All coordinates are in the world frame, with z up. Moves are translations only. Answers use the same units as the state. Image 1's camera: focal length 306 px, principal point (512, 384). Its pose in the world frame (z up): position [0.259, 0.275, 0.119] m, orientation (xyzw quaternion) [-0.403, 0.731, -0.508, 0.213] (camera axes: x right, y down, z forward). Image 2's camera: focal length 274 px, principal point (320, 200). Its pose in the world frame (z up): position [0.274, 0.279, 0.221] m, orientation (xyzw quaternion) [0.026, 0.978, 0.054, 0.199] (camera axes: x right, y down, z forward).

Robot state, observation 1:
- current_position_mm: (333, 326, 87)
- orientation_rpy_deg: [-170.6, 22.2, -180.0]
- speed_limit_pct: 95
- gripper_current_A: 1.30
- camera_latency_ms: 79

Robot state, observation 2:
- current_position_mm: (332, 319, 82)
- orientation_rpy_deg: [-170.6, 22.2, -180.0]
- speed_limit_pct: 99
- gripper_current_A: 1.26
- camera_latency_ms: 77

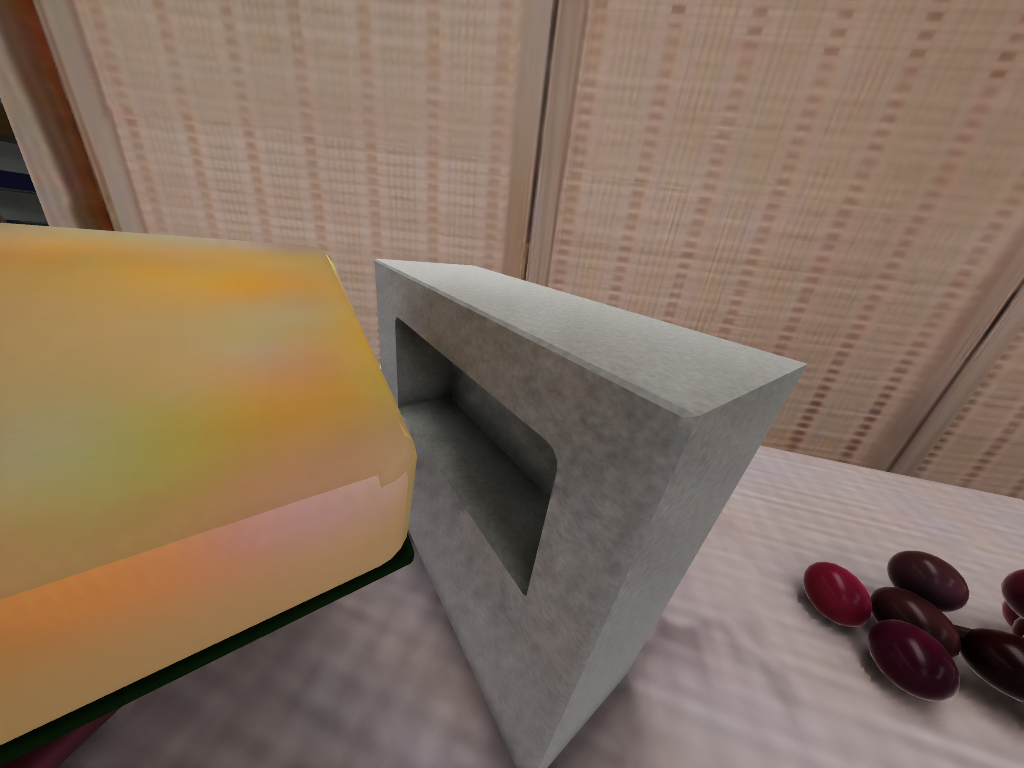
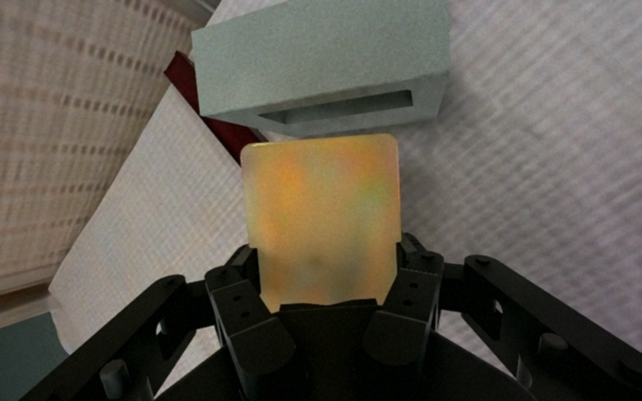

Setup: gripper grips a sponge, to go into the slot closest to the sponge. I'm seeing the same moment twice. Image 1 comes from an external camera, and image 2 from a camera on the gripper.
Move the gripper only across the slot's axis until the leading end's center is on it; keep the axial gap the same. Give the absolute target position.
(326, 319, 69)
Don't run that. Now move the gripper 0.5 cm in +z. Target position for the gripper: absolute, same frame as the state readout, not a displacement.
(332, 319, 87)
